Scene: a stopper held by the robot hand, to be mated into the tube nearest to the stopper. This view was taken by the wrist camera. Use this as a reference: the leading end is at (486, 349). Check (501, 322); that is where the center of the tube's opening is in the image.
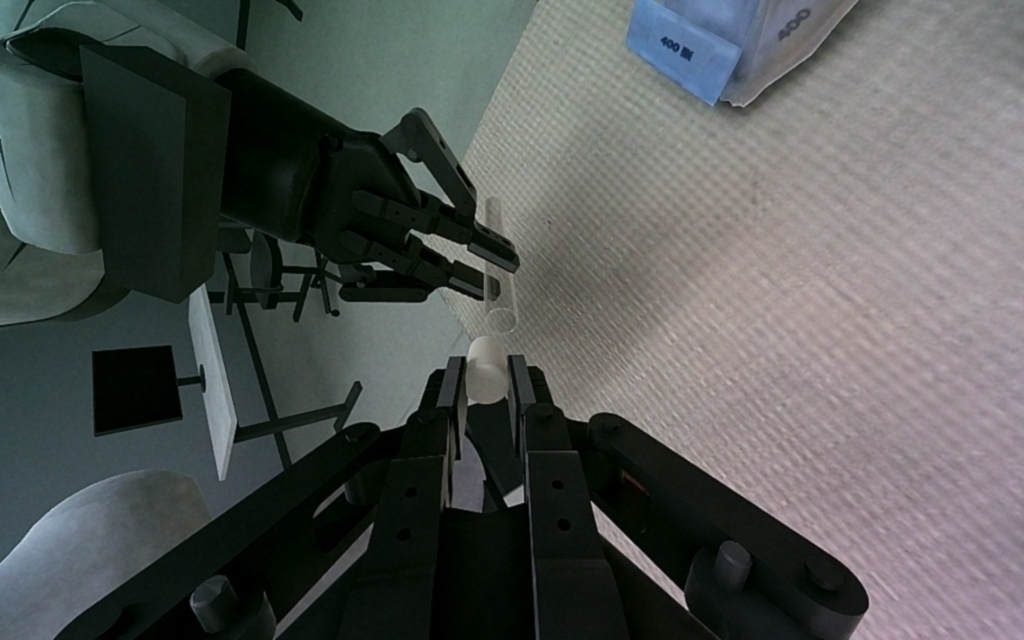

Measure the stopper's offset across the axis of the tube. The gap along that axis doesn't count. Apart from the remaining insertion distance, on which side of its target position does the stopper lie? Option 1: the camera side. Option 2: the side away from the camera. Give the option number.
1

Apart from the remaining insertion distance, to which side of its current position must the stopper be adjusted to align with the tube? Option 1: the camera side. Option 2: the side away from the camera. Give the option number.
2

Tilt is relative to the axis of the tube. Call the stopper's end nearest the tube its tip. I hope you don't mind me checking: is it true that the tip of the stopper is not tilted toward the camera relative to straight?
Yes

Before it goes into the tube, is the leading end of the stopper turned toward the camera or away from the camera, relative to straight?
away

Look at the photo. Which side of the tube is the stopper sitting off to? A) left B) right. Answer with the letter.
A

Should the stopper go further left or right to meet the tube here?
right

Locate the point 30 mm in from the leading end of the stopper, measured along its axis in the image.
(486, 386)

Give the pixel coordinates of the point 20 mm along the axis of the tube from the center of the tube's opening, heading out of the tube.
(503, 345)

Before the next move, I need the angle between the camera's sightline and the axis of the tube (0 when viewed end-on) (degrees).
39°

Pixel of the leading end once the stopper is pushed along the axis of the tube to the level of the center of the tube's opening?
(485, 307)
